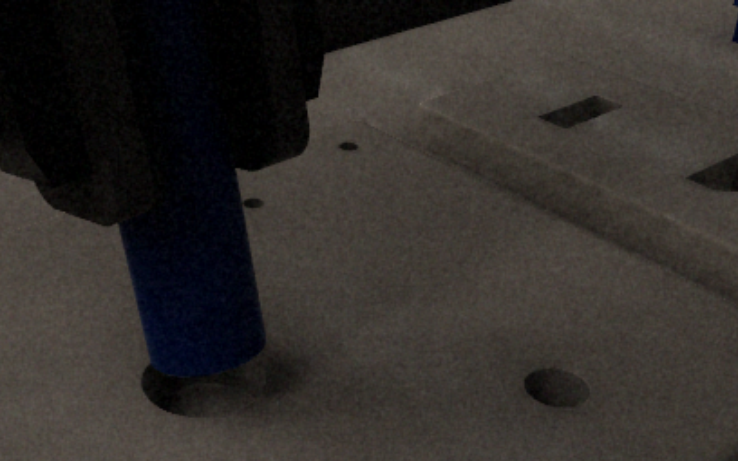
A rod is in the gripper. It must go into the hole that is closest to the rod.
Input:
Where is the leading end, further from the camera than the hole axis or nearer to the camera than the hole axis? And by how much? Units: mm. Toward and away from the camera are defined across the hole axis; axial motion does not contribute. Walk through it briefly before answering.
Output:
Leading end at (208, 351), hole at (204, 378)
Gap along the axis ≈ 5.7 mm
Pushed straight in, it lands at (210, 384)
Its miss has a component of 7.0 px nearer to the camera
Scale that way ≈ 4.29 px/mm
Offset = 7.0 / 4.29 = 1.6 mm
Final answer: nearer, 1.6 mm
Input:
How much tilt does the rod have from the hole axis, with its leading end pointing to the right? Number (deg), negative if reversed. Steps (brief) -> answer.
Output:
Leading end at (208, 351)
30 mm back along its center line: (164, 136)
If it were straight, that would be at (201, 148)
The difference has a component of 36.8 px to the left
At about 8.2 px/mm, that's 36.8 / 8.2 = 4.5 mm
Its top leans asin(4.5 / 30) = 9° that way, so its leading end points to the right
Final answer: 9
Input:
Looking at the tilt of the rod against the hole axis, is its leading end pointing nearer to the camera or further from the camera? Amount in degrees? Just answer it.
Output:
nearer, 11 degrees
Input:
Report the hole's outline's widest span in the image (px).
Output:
123 px
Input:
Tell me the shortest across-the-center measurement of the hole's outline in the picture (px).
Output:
73 px
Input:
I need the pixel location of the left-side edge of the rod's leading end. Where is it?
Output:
(150, 362)
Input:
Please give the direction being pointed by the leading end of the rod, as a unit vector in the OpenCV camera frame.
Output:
[0.15, 0.89, 0.43]
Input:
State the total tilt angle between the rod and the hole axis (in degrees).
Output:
14 degrees
